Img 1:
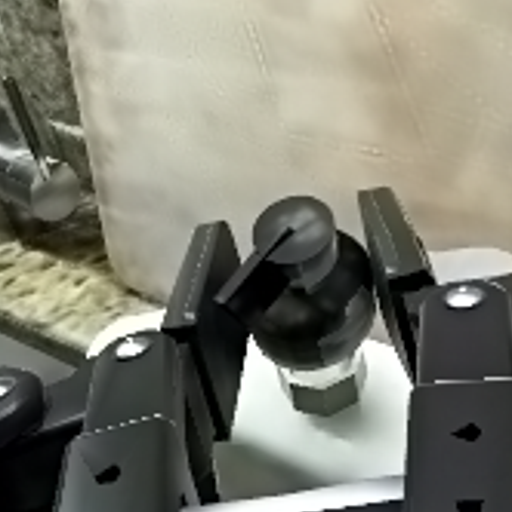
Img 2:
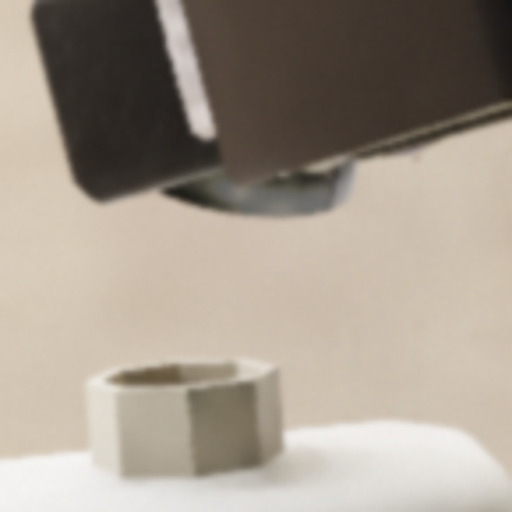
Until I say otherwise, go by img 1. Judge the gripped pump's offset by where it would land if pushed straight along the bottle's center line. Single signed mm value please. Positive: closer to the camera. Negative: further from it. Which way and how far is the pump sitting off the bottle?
9

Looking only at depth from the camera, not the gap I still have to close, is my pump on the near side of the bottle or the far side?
It's on the near side.

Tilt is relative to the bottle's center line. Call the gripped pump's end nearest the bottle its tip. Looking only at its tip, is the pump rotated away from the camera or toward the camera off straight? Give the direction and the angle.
Away from the camera, 18°

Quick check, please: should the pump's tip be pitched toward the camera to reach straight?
Yes

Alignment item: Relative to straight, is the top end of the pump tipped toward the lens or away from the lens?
The top end is tipped 18° toward the lens.
